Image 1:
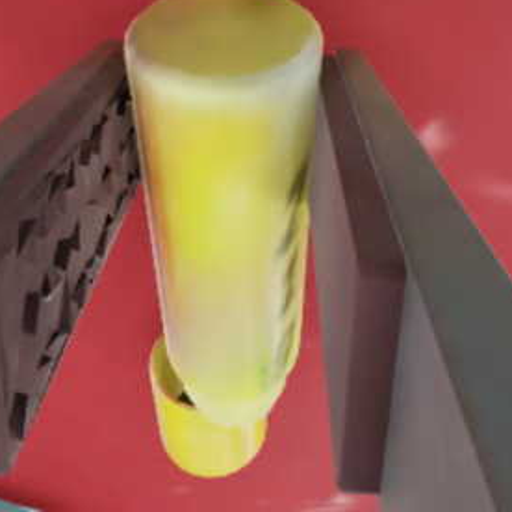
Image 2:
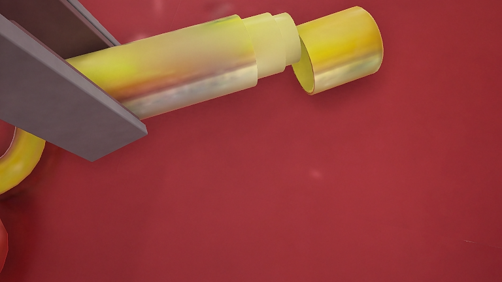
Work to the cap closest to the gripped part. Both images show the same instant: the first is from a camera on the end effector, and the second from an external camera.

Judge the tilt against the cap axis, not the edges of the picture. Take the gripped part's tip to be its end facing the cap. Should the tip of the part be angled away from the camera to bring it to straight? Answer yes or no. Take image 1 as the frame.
no

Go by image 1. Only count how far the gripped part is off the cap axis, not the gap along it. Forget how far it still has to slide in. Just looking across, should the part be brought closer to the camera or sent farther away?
farther away

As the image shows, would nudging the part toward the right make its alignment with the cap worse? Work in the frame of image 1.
Yes
